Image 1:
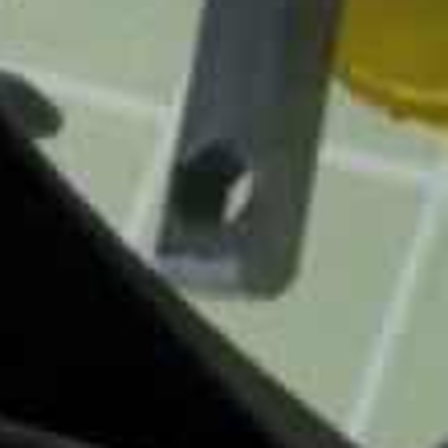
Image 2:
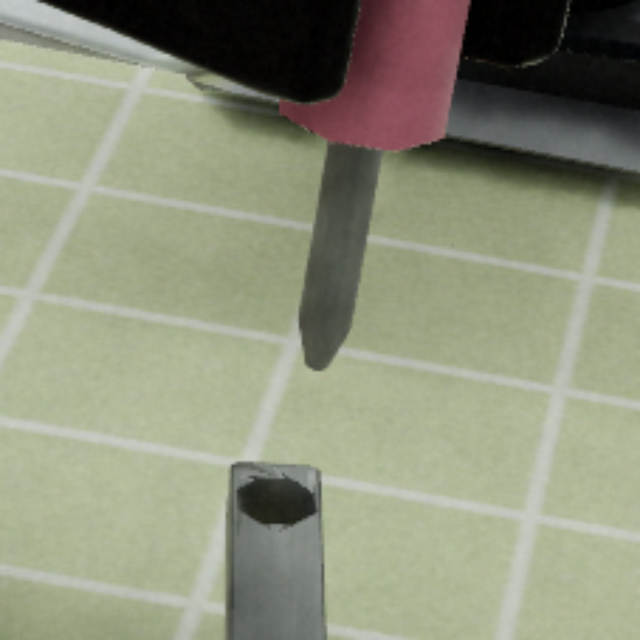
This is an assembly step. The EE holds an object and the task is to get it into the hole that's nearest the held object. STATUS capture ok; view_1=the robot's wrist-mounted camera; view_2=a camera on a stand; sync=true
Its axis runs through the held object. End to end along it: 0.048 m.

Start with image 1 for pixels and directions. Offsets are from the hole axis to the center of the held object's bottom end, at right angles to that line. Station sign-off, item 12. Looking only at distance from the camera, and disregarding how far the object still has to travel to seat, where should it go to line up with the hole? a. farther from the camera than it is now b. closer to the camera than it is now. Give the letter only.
b
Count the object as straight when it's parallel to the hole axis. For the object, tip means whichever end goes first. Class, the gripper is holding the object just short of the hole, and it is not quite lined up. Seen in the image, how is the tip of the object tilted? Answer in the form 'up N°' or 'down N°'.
up 6°
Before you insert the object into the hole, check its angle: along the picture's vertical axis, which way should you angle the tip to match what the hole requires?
Down
